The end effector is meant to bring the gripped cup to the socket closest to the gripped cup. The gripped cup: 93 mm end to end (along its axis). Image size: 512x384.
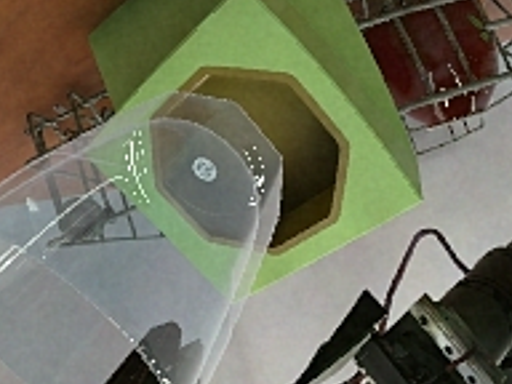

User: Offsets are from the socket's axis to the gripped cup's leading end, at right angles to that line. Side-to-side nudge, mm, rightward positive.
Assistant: 11.7 mm
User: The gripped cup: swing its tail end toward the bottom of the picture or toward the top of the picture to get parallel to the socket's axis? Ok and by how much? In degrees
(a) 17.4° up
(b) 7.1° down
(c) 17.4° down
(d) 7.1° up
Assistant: d
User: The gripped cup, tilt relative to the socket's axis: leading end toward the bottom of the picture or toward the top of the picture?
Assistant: up
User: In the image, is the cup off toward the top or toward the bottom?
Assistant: Top
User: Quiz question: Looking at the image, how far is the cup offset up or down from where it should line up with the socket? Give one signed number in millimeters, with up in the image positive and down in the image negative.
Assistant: +2.7 mm
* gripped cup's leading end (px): [207, 166]
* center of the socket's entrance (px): [244, 166]
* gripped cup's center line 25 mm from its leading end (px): [173, 203]
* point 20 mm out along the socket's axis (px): [230, 190]
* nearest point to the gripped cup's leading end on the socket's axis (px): [236, 180]
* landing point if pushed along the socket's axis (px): [216, 154]
